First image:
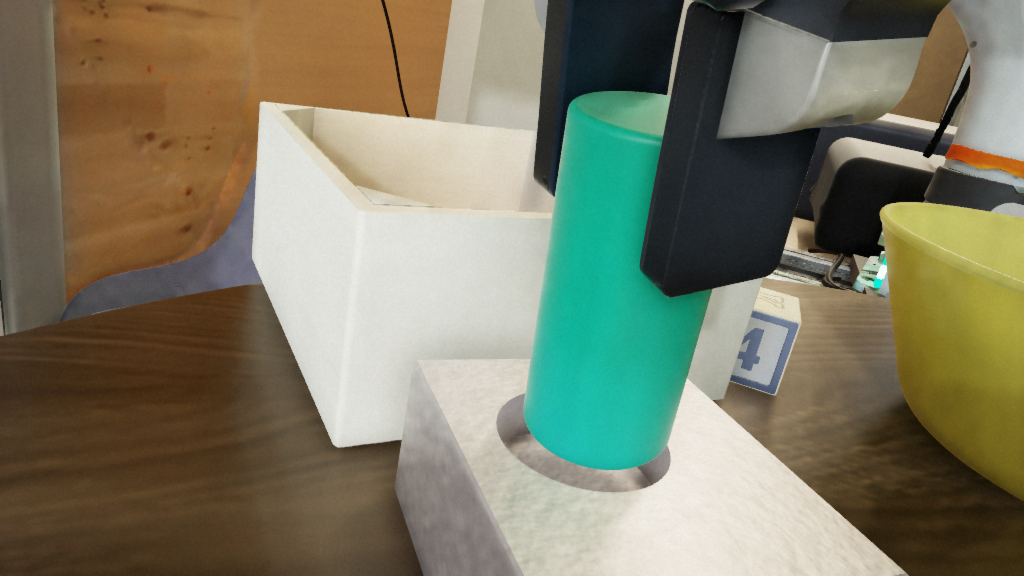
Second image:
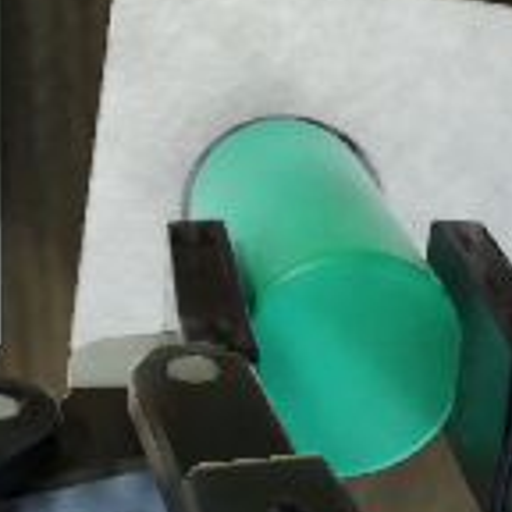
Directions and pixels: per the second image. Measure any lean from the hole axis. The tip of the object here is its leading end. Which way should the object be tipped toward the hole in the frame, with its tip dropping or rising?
dropping
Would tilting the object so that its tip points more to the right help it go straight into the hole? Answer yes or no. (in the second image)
yes
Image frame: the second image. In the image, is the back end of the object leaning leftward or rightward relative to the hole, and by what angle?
Rightward, 5°
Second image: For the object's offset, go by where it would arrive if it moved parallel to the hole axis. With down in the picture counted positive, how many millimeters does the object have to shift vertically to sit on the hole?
2.8 mm
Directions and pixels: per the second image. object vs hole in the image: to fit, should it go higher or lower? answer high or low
low
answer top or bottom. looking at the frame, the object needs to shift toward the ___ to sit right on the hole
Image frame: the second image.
bottom
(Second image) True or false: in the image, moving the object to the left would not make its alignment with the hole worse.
False
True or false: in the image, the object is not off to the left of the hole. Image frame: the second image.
False
